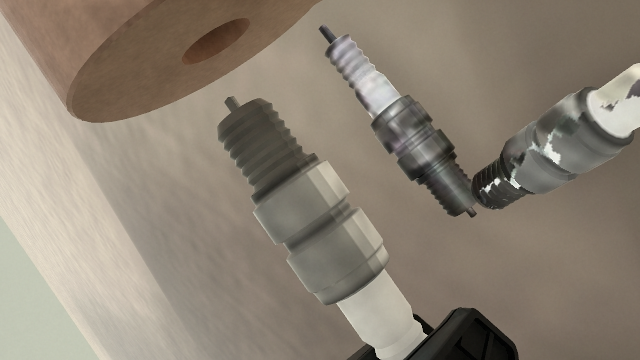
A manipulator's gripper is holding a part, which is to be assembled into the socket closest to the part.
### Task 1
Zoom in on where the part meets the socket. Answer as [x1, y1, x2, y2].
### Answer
[50, 0, 400, 350]
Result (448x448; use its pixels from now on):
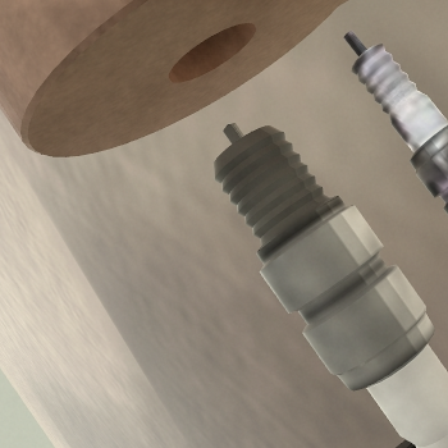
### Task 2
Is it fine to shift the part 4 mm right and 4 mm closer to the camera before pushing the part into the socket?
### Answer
No. Tilt the part's rear end 2° left and 5° farther from the camera, pivoting on its leading end. Then make that move, and push it straight in.
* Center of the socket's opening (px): (212, 53)
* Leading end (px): (227, 124)
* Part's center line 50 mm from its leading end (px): (409, 382)
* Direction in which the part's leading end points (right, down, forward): [-0.58, -0.82, 0.00]
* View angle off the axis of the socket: 74°
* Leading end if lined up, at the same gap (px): (246, 106)
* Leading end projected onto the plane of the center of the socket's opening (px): (194, 74)
